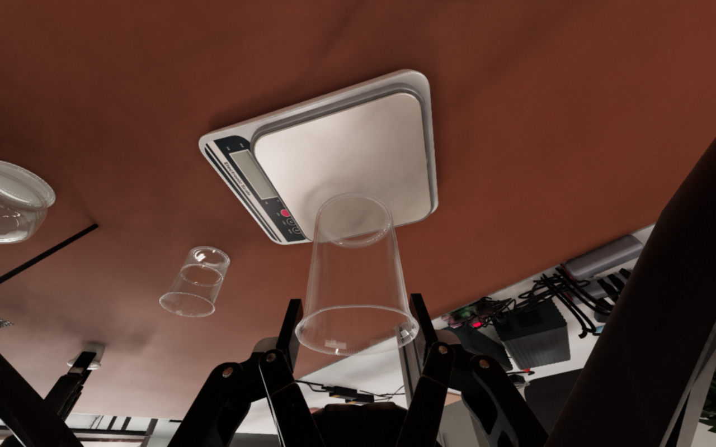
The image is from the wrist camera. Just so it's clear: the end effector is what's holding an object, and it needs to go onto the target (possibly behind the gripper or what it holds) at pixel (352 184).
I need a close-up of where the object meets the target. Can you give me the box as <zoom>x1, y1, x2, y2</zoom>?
<zoom>250, 80, 610, 440</zoom>
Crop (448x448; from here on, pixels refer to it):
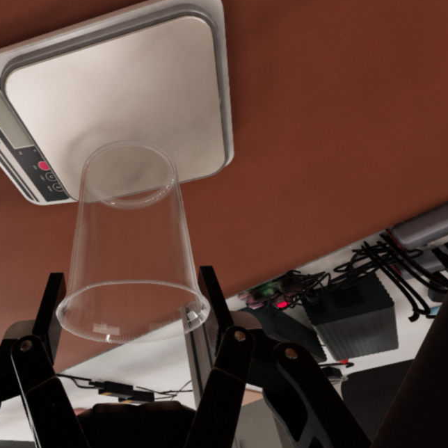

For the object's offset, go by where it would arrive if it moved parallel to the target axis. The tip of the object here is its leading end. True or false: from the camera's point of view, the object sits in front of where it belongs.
False

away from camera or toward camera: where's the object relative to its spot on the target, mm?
away from camera, 16.4 mm

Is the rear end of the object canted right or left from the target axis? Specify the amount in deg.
left, 1°

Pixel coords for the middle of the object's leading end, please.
(129, 175)

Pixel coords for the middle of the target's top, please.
(127, 130)

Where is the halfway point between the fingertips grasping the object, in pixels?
(132, 275)

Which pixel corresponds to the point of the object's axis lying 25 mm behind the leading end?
(130, 202)

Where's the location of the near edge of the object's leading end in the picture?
(127, 138)

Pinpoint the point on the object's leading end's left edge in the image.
(83, 177)

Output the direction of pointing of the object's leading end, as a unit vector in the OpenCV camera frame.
[-0.03, -0.71, 0.71]

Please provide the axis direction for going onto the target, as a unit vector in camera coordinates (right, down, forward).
[-0.05, -0.70, 0.72]

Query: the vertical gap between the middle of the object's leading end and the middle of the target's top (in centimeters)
3.01 cm

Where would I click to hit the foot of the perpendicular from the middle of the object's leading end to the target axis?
(129, 157)

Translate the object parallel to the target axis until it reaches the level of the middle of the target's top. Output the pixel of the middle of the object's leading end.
(127, 148)

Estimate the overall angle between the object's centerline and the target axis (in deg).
1°
